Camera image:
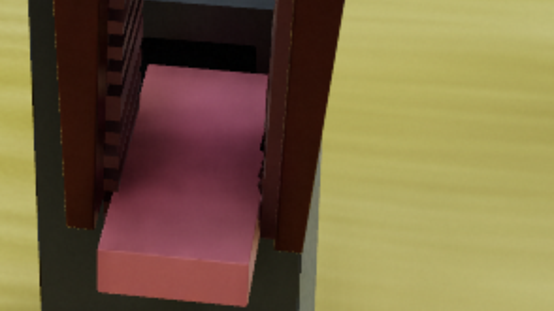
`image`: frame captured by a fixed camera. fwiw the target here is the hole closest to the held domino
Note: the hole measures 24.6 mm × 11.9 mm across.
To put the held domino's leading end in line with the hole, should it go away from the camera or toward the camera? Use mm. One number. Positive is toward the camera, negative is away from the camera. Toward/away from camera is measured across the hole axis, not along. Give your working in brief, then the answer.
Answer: Leading end at (214, 89), hole at (173, 72)
Gap along the axis ≈ 0.6 mm
Pushed straight in, it lands at (215, 87)
Its miss has a component of 5.1 px away from the camera
Scale that way ≈ 5.44 px/mm
Offset = 5.1 / 5.44 = 0.9 mm
Answer: 0.9
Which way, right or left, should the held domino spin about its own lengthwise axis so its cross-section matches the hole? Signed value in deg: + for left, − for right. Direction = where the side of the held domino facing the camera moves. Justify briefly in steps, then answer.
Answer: Across its leading end, its midline runs from (147, 83) to (281, 95)
Matched to the hole, that would run from (147, 84) to (282, 95)
So it's rolled about 1° right
Answer: 1
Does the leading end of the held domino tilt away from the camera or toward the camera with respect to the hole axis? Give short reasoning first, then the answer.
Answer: Leading end at (214, 89)
30 mm back along its center line: (187, 209)
If it were straight, that would be at (187, 215)
The difference has a component of 5.8 px toward the camera
At about 5.65 px/mm, that's 5.8 / 5.65 = 1.0 mm
Its tail end leans asin(1.0 / 30) = 2° that way, so its leading end points away from the camera
Answer: Away
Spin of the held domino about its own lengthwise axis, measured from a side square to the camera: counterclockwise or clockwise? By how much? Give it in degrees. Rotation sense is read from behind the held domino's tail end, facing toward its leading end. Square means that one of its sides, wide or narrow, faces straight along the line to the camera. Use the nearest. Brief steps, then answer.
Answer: Across its leading end, its midline runs from (147, 83) to (281, 95)
Square to the camera, that would run from (148, 74) to (280, 104)
So it's rolled about 9° counterclockwise
Answer: 9° counterclockwise
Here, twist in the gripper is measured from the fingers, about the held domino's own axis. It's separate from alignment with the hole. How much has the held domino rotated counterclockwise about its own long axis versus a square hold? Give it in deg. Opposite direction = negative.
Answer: 2
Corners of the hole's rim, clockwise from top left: (91, 32), (256, 45), (255, 111), (92, 98)
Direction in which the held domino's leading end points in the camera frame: [0.13, -0.51, 0.85]
